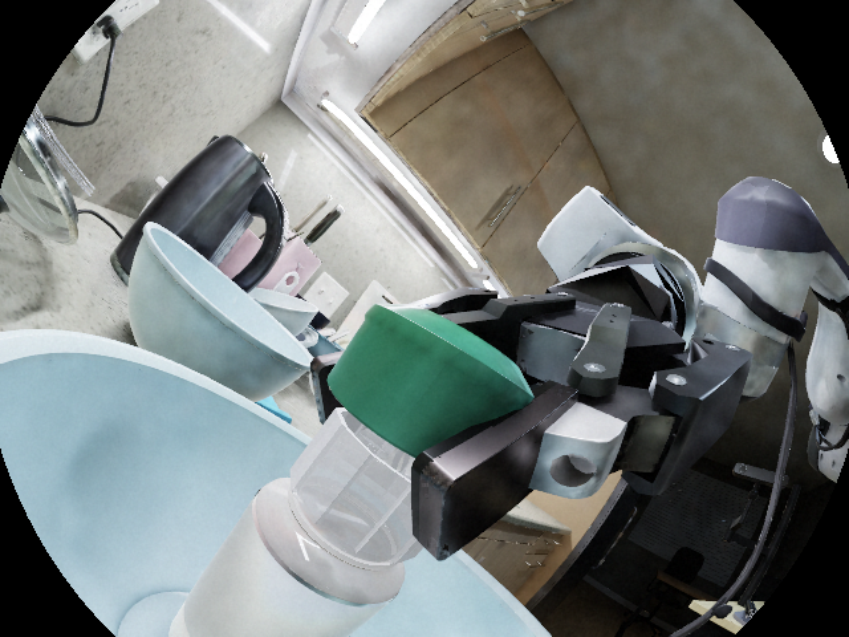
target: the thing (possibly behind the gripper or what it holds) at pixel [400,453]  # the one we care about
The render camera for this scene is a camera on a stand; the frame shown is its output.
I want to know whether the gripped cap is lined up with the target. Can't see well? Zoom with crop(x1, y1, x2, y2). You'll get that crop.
crop(250, 310, 490, 550)
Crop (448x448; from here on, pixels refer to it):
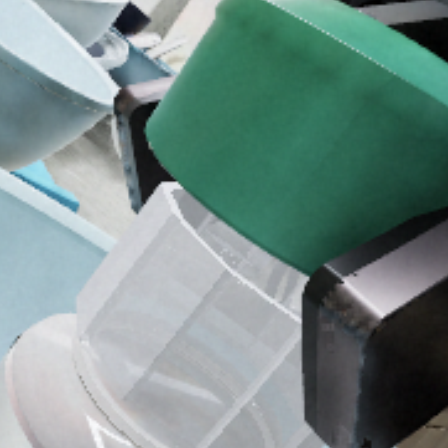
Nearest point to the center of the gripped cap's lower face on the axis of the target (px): (311, 229)
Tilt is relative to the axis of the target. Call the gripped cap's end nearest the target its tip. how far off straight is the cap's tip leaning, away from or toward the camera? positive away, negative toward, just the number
+6°
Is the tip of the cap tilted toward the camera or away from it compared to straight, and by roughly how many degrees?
Away from the camera, 6°
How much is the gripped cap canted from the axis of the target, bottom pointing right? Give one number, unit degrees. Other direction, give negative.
3
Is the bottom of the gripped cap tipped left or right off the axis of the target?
Right
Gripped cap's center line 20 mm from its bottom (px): (385, 72)
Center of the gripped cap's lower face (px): (292, 216)
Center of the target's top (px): (281, 267)
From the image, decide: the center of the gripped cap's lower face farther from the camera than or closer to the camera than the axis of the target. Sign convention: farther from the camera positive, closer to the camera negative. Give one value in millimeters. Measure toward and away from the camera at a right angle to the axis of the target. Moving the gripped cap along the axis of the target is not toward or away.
-0.8
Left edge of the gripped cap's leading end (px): (157, 122)
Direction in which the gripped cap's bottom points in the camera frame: [-0.54, 0.83, -0.12]
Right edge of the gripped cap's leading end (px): (435, 304)
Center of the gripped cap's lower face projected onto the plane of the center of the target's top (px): (262, 255)
